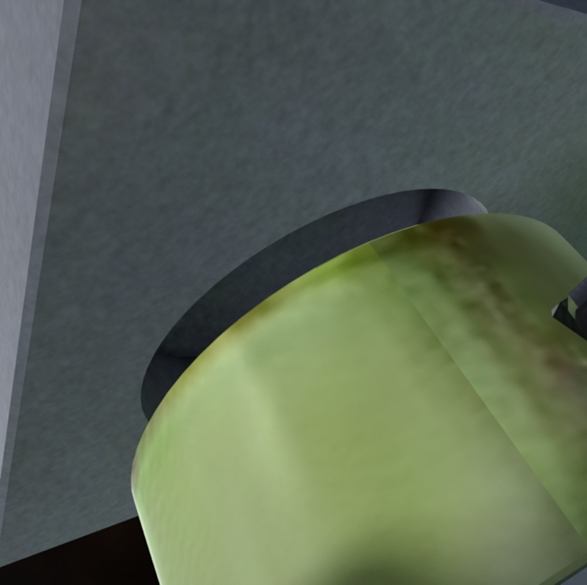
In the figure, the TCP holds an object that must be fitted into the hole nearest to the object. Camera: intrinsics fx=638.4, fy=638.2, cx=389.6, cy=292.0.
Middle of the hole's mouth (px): [334, 330]
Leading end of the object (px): [378, 399]
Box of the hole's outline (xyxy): [140, 188, 492, 440]
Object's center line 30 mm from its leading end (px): [473, 555]
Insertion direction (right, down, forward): [-0.51, -0.75, 0.41]
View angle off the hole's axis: 66°
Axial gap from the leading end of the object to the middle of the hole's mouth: 26.1 mm
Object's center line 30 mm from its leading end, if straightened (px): [475, 557]
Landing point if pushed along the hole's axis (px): [310, 287]

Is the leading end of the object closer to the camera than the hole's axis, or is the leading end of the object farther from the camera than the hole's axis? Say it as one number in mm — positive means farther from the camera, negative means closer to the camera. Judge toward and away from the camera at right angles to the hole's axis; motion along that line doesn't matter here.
-23.2

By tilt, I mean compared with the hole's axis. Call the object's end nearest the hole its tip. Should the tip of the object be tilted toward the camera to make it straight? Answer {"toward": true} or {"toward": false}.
{"toward": true}

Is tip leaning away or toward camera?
away

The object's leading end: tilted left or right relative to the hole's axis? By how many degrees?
0°
